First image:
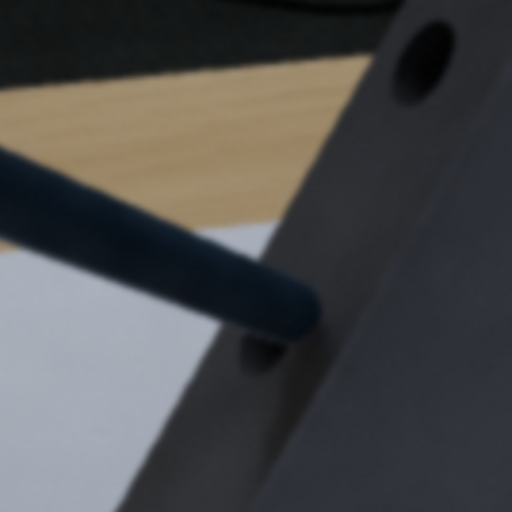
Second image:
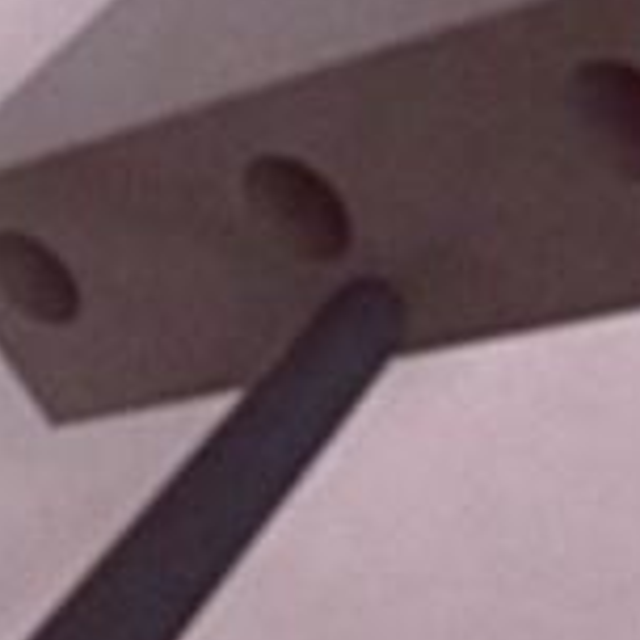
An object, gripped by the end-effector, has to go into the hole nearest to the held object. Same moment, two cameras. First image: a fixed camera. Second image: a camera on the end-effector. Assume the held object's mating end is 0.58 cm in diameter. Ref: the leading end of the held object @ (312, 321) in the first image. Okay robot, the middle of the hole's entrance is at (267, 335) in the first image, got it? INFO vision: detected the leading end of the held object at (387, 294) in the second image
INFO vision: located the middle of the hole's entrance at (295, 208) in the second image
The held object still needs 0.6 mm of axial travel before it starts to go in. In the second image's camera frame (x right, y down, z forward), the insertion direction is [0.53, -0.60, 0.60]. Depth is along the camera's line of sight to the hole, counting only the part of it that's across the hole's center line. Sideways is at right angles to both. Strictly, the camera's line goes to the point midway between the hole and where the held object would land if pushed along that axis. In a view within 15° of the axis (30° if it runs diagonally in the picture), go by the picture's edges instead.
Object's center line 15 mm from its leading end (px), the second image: (218, 501)
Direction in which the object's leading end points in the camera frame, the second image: [0.54, -0.65, 0.54]
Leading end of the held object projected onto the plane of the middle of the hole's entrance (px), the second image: (393, 287)
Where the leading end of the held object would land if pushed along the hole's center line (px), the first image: (319, 324)
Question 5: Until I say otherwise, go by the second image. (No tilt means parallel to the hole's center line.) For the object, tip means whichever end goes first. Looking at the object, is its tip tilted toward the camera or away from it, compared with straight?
toward
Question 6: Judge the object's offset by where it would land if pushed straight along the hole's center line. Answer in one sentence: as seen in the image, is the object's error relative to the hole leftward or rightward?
Its error is rightward.
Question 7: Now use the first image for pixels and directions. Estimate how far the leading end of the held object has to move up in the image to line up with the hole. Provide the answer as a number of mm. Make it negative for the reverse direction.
-2
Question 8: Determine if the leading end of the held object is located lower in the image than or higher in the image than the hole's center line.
Higher
